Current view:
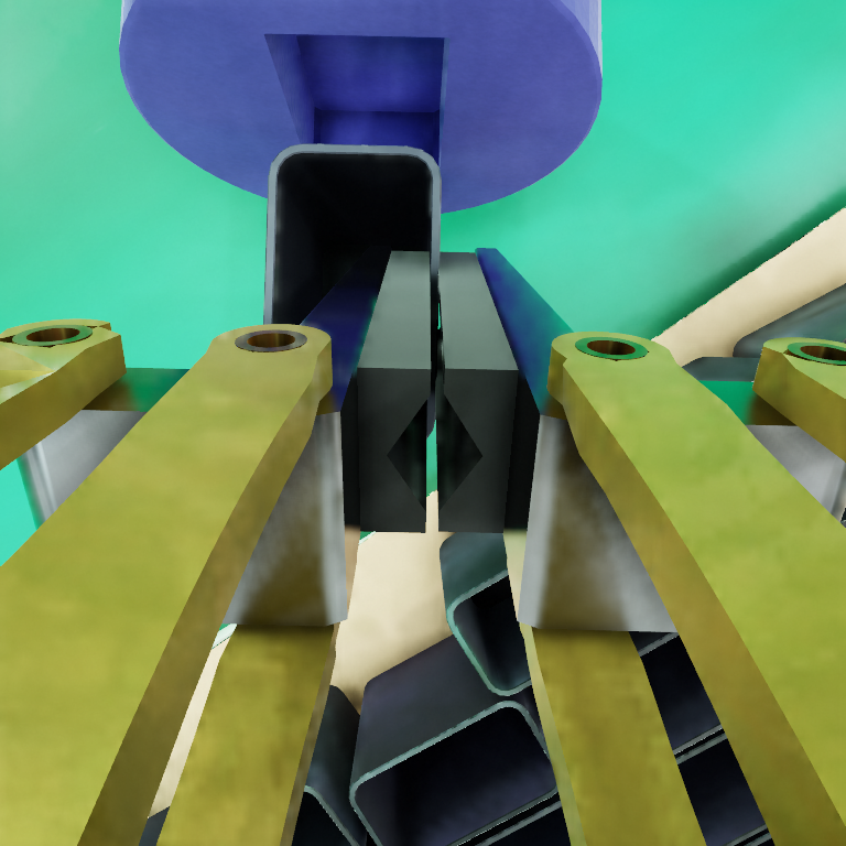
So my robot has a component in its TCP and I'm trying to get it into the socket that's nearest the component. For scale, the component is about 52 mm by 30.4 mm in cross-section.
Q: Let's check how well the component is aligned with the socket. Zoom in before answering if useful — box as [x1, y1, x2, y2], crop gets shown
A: [170, 0, 550, 380]
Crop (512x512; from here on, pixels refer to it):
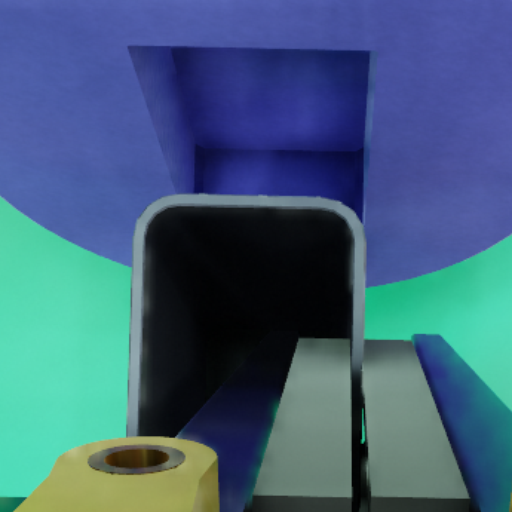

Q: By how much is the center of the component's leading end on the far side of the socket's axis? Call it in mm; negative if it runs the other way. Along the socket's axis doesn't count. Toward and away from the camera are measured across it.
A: 0.5

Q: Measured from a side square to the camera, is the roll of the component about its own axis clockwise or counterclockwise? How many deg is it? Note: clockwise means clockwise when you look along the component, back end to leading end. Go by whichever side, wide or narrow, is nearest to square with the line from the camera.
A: 5 deg counterclockwise

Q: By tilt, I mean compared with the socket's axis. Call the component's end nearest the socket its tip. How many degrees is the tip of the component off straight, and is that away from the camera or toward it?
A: 4°, toward the camera

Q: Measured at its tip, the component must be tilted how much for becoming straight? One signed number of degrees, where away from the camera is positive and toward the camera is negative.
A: +4°

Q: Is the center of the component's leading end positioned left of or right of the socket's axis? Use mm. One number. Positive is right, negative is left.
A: 0.3

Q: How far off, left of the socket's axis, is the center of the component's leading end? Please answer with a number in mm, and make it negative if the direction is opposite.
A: -0.3

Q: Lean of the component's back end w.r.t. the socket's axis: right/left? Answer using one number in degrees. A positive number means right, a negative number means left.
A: 0

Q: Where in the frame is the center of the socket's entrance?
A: (267, 167)

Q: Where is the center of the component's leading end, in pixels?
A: (267, 270)

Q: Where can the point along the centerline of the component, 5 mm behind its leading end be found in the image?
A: (266, 301)

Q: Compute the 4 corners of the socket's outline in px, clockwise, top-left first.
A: (126, 45), (378, 50), (362, 248), (193, 245)

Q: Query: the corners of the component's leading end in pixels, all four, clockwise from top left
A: (149, 191), (351, 196), (346, 324), (210, 321)

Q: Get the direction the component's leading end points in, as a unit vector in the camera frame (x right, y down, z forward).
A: [0.02, -1.00, 0.03]

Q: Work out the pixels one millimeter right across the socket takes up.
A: 6.2

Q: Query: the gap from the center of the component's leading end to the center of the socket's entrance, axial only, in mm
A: 17.2

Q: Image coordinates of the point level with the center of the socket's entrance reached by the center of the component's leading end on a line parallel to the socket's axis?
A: (269, 169)

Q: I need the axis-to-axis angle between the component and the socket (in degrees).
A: 4
